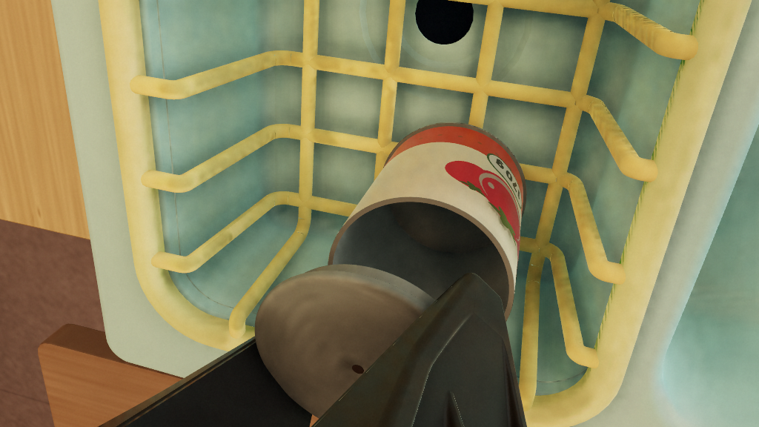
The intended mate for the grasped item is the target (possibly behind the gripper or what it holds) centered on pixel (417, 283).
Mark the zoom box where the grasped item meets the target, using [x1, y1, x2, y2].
[180, 7, 600, 427]
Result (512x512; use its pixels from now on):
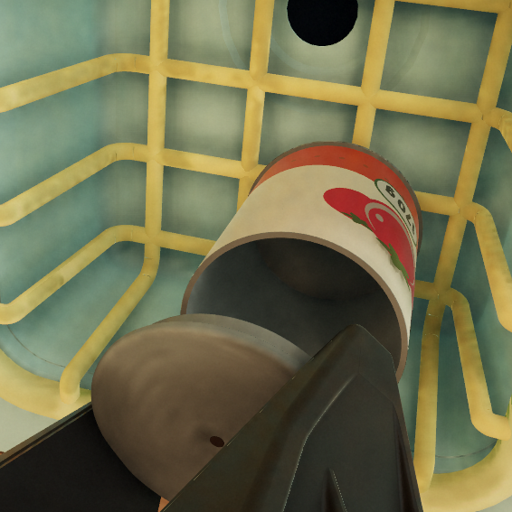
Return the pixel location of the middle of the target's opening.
[290, 336]
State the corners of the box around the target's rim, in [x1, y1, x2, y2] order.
[185, 237, 401, 424]
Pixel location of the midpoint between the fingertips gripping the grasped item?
[245, 366]
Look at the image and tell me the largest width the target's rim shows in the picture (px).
219
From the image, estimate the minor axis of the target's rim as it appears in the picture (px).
180
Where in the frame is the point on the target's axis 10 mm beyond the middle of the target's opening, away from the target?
[279, 366]
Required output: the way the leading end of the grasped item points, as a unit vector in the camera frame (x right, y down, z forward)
[0.31, -0.55, 0.78]
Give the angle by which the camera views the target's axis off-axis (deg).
34
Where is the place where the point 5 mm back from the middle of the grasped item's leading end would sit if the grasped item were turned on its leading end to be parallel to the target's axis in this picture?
[224, 427]
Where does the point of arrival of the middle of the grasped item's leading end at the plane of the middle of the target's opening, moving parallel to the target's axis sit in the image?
[261, 342]
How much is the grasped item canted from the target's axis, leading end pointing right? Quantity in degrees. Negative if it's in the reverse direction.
1
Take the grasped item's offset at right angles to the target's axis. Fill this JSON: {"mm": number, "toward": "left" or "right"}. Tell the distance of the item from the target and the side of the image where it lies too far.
{"mm": 4.8, "toward": "left"}
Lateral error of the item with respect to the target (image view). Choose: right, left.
Left
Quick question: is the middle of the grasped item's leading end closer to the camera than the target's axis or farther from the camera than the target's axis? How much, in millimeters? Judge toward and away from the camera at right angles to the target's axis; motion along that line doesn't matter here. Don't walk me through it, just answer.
3.7 mm farther
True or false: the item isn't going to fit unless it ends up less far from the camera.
True
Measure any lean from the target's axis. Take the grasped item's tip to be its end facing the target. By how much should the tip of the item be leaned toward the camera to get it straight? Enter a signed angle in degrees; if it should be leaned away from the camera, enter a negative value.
-9°
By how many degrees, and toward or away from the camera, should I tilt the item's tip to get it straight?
9 degrees, away from the camera.
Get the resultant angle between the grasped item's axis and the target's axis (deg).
10
